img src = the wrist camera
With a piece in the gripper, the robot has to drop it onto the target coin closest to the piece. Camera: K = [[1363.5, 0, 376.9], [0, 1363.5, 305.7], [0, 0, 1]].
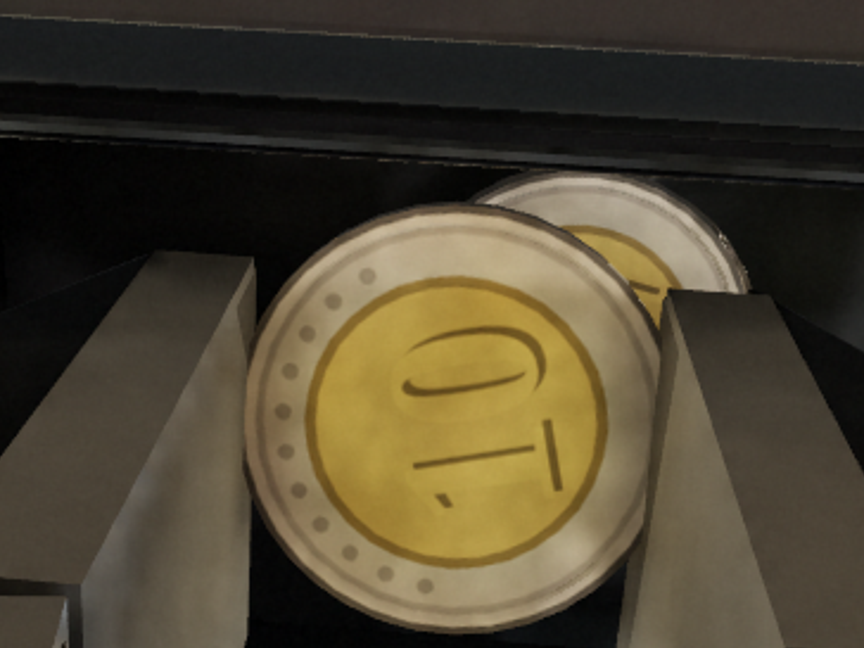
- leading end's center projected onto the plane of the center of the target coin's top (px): (465, 289)
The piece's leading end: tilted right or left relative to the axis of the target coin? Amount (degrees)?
1° left
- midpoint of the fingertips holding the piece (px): (443, 477)
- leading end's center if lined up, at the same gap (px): (589, 476)
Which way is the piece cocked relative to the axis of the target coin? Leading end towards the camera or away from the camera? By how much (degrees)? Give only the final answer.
11° away
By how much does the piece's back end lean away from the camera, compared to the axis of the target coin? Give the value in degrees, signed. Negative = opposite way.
-11
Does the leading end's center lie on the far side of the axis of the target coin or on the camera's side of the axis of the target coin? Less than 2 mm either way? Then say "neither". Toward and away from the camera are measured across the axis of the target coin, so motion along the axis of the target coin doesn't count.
camera's side
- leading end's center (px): (455, 417)
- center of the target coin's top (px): (573, 338)
